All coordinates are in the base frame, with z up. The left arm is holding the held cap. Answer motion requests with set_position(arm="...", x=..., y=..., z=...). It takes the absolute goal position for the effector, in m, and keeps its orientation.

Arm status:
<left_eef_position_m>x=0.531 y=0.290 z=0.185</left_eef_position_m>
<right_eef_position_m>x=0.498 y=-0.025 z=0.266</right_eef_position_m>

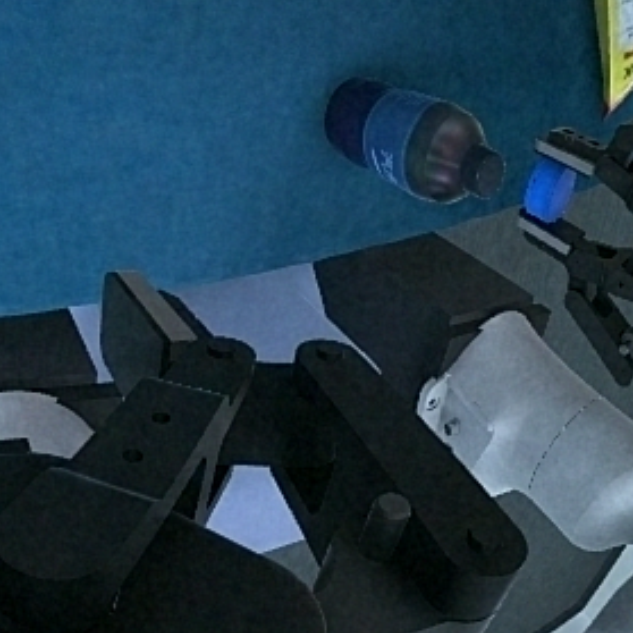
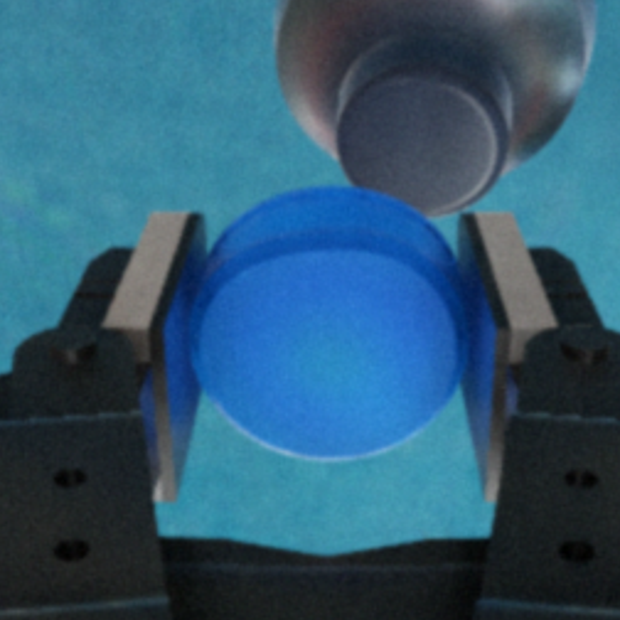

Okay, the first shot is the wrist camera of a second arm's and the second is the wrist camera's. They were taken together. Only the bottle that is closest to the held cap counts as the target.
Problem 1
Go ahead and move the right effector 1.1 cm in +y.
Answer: set_position(arm="right", x=0.498, y=-0.014, z=0.266)
